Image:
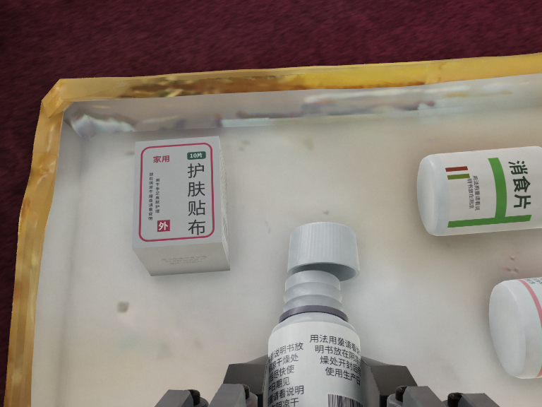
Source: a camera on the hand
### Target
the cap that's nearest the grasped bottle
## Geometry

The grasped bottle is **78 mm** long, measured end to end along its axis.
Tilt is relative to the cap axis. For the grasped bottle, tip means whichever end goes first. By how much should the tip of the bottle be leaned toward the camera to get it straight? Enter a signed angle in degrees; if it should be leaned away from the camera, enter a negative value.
14°
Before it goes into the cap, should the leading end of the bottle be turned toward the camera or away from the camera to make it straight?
toward
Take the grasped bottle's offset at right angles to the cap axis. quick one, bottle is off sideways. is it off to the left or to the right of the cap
to the left
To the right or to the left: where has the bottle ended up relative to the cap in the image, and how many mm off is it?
To the left, 4.4 mm
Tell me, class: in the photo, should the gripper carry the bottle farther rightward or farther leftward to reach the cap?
It should carry it farther rightward.
